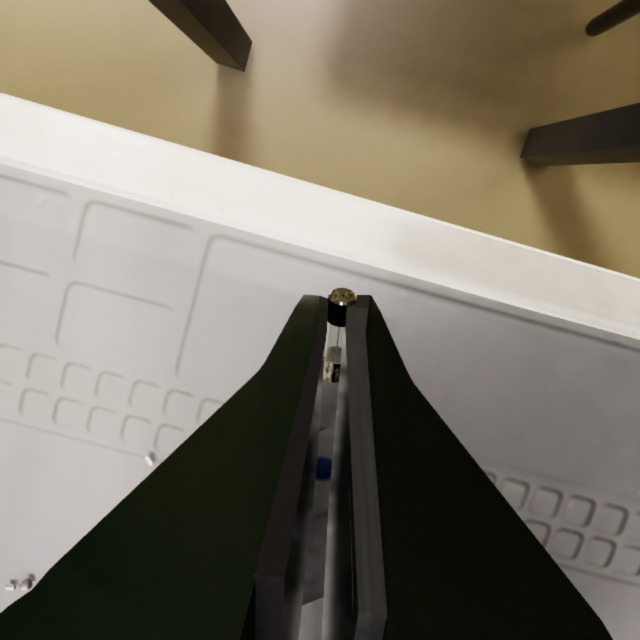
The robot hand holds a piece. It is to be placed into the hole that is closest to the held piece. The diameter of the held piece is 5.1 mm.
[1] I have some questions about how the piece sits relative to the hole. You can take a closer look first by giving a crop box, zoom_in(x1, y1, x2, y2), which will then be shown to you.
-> zoom_in(180, 270, 510, 600)
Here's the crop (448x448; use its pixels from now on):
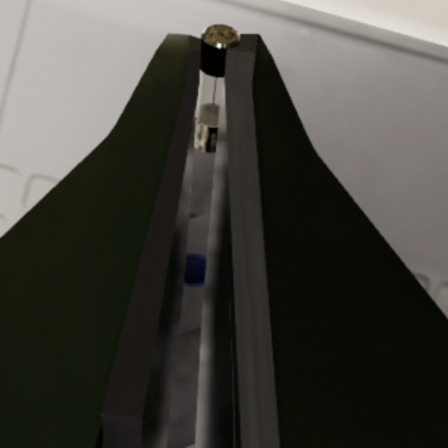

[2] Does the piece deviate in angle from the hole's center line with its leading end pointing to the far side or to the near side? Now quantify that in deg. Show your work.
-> If it were straight, the piece would be seen about 52° from end-on
It's seen about 47° from end-on
Its back end leans 52 - 47 = 5° to the near side, so its leading end points to the far side
Final answer: 5 deg to the far side

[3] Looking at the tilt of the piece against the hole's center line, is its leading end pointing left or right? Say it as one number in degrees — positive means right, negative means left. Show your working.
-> Leading end at (208, 142)
10 mm back along its center line: (214, 89)
If it were straight, that would be at (215, 85)
The difference has a component of 0.0 px right
At about 7.26 px/mm, that's 0.0 / 7.26 = 0.0 mm
Its back end leans asin(0.0 / 10) = 0° that way
Final answer: 0

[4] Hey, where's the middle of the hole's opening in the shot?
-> (192, 269)

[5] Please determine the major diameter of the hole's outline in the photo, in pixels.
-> 38

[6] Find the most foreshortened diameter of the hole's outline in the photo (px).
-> 28

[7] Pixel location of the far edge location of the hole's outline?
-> (194, 255)

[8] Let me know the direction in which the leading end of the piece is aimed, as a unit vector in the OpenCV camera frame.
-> [-0.07, 0.78, 0.62]

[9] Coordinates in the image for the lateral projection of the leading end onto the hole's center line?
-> (206, 142)

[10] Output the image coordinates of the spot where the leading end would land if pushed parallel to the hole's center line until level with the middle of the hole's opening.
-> (194, 269)

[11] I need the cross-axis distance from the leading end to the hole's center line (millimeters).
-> 0.3
